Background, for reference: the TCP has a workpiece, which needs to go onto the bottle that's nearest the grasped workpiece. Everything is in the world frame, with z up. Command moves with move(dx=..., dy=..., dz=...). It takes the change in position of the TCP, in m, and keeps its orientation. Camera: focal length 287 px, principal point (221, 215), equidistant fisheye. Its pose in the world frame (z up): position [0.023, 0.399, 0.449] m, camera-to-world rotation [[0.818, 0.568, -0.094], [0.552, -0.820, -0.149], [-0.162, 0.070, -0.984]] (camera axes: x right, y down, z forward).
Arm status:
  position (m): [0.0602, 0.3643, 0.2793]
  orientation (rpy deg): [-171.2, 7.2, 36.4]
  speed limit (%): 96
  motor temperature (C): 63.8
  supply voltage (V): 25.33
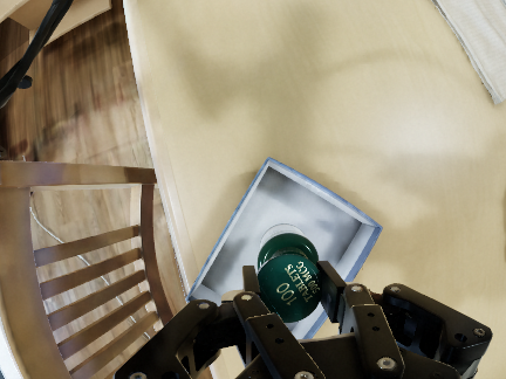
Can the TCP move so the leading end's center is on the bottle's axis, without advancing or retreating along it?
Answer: move(dx=0.0042, dy=0.0042, dz=0.0000)
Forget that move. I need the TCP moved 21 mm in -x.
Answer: move(dx=-0.0210, dy=0.0000, dz=0.0000)
